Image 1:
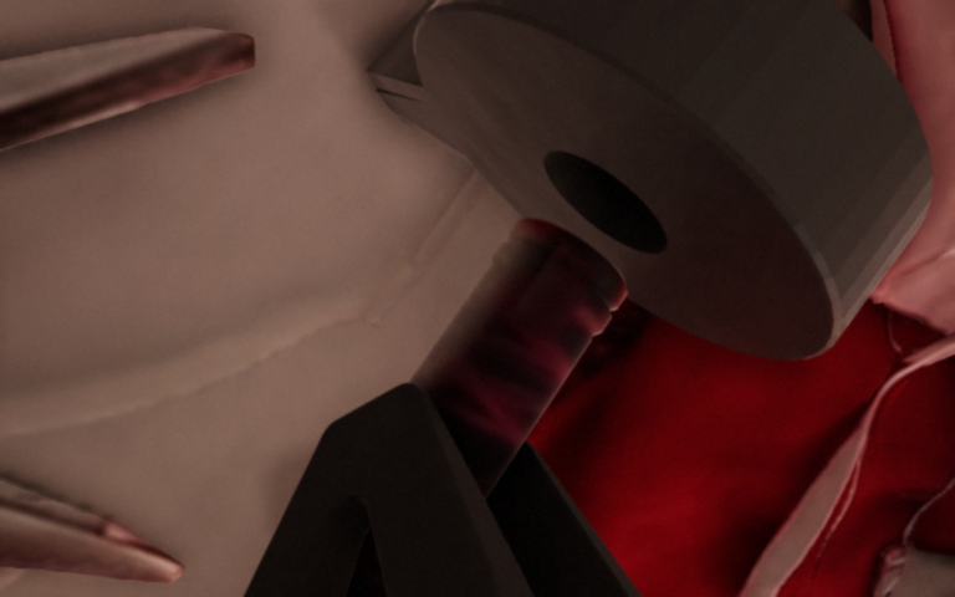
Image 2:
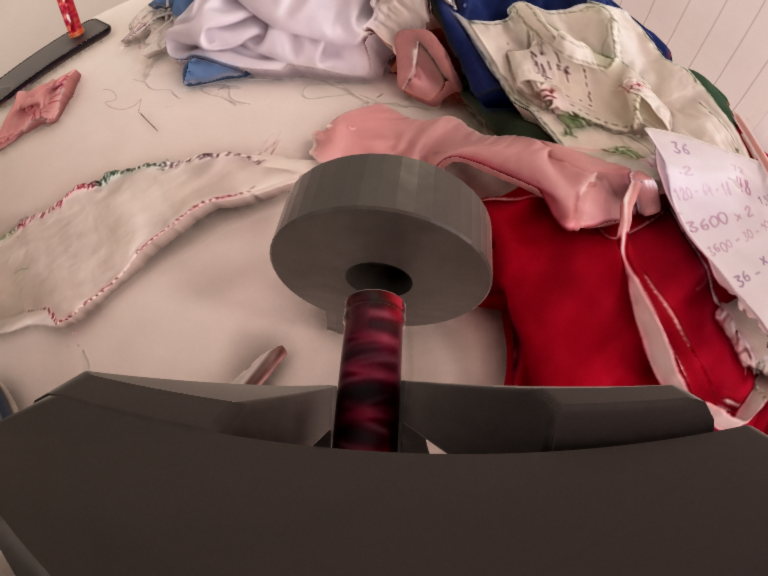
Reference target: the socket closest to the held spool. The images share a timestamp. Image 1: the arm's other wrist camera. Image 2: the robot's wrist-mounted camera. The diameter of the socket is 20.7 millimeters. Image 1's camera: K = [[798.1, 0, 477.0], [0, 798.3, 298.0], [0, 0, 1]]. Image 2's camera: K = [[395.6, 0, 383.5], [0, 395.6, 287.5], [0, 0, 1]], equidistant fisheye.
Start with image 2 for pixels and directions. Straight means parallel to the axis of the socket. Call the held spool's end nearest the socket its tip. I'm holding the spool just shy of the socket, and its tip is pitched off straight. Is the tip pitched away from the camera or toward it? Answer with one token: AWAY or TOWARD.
AWAY
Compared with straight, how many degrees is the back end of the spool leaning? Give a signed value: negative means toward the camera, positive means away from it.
-3°
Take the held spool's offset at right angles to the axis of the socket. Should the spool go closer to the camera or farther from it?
Farther
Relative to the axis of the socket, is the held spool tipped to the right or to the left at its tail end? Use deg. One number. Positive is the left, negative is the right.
-4
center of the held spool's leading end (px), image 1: [574, 252]
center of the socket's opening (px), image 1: [603, 203]
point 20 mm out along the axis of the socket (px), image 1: [512, 316]
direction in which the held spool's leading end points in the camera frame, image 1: [0.57, -0.81, 0.14]
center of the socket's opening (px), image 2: [378, 281]
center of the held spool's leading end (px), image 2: [375, 302]
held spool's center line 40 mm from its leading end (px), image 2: [365, 441]
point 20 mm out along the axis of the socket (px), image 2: [369, 342]
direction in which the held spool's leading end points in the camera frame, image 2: [0.06, -0.86, 0.51]
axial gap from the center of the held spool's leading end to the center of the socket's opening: 0.82 cm
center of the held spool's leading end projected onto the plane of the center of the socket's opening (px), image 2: [379, 278]
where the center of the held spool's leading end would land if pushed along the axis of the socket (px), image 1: [612, 206]
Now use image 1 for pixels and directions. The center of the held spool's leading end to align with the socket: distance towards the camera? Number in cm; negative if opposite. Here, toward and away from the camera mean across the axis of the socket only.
-0.12
